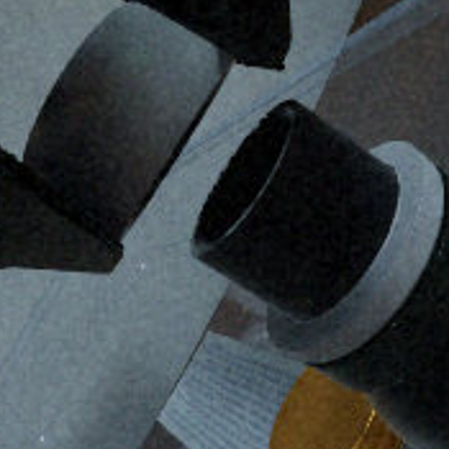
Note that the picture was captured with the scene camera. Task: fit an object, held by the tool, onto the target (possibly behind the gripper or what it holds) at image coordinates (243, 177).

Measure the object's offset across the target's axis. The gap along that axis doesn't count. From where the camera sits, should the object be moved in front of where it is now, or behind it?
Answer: in front

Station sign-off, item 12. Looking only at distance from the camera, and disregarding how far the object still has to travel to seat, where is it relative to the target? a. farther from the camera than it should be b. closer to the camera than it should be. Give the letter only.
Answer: a

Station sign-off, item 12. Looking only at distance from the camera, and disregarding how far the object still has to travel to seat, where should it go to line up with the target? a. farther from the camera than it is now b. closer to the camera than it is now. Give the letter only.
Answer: b

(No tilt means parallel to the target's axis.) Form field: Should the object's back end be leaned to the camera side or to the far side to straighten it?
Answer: The back end should be leaned 11° to the camera side.

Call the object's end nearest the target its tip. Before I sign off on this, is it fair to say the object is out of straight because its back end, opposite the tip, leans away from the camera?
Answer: Yes
